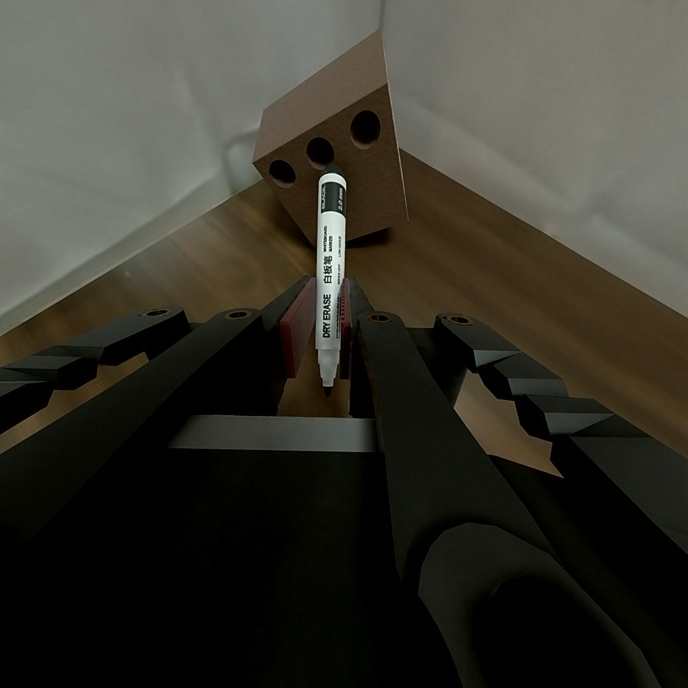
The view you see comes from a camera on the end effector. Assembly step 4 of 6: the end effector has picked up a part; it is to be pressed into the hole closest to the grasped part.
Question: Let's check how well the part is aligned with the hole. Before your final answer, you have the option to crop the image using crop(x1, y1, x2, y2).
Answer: crop(250, 120, 420, 290)
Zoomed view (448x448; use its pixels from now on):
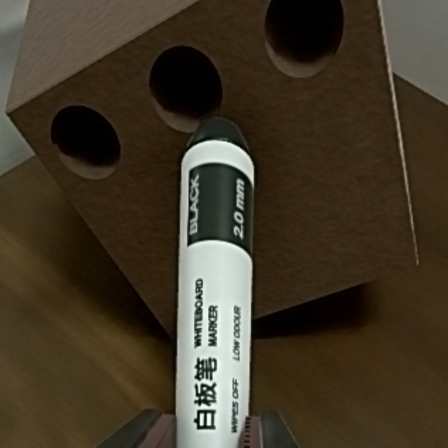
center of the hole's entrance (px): (185, 91)
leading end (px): (218, 135)
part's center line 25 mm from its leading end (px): (216, 243)
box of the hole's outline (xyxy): [149, 46, 222, 132]
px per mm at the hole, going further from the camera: 4.9
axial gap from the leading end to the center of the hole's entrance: 15 mm
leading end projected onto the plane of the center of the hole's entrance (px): (219, 94)
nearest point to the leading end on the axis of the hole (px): (183, 133)
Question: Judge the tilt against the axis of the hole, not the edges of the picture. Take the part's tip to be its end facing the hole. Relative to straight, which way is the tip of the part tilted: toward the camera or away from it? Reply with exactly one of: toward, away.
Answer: toward
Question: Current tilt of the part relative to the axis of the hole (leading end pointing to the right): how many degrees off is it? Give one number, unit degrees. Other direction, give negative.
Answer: -1.2
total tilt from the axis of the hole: 18.9°
